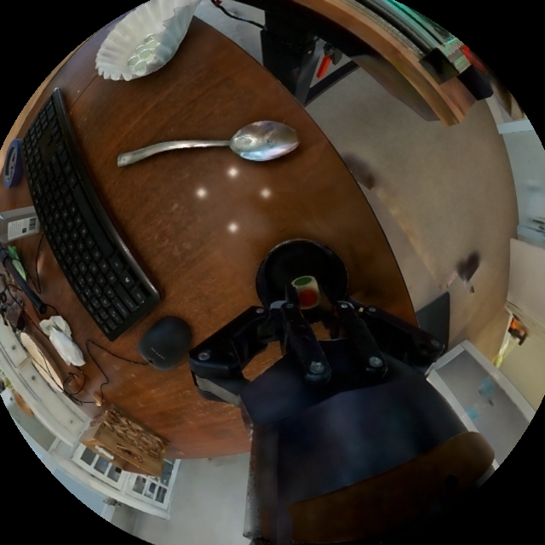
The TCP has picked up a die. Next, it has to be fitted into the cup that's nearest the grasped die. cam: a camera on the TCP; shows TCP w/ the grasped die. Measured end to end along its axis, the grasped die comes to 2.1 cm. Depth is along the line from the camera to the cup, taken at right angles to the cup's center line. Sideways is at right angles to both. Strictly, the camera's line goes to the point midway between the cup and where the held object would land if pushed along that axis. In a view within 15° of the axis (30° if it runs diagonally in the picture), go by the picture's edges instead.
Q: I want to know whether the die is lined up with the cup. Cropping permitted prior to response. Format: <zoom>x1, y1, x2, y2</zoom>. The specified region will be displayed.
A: <zoom>250, 200, 410, 360</zoom>
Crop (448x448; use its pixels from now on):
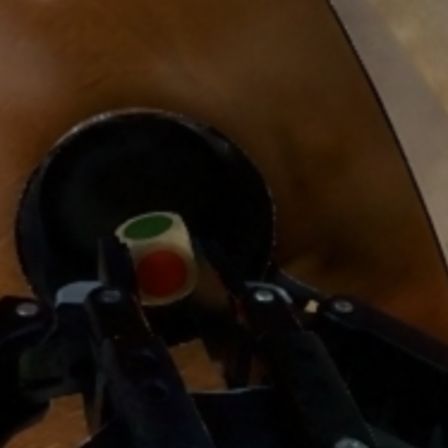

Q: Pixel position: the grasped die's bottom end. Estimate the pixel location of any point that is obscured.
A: (150, 243)

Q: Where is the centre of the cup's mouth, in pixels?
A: (149, 240)

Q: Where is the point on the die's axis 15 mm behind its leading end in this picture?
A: (157, 264)

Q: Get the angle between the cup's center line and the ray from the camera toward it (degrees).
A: 24

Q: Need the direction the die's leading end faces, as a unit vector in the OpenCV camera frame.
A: [0.01, -0.34, 0.94]

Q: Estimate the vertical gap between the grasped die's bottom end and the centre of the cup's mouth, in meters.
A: 0.0018

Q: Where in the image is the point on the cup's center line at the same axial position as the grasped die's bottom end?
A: (149, 242)

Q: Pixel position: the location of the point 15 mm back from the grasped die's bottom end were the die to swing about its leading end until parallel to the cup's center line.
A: (158, 263)

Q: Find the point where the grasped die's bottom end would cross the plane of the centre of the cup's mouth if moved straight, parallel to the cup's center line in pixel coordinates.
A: (150, 241)

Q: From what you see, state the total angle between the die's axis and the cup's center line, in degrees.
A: 1
